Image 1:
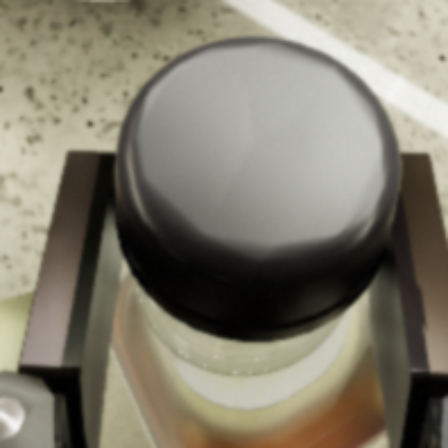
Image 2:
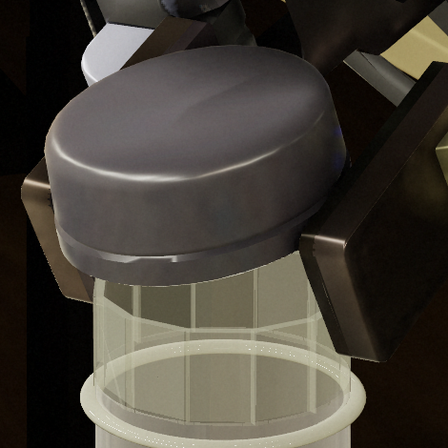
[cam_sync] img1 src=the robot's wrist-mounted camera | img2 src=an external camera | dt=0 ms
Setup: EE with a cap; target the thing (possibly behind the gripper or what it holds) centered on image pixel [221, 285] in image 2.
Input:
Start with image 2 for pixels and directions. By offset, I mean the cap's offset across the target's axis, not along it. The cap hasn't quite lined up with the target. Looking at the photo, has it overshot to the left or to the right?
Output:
It has overshot to the left.
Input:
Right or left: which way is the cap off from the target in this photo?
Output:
It's off to the left.
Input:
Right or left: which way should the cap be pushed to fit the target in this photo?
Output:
It should be pushed to the right.
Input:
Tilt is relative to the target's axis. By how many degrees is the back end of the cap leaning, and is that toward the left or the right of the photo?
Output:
11°, toward the left.
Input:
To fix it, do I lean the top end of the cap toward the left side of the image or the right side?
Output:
Right side
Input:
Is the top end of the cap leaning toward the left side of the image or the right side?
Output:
Left side
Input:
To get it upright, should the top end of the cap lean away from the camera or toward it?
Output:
away
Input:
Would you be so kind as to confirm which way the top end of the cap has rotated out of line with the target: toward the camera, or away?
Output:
Toward
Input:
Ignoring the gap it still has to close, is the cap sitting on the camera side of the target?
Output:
No
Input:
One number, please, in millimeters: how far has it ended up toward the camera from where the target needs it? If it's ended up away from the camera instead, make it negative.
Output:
-1.2 mm
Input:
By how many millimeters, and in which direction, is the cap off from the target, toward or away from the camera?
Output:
1.2 mm away from the camera
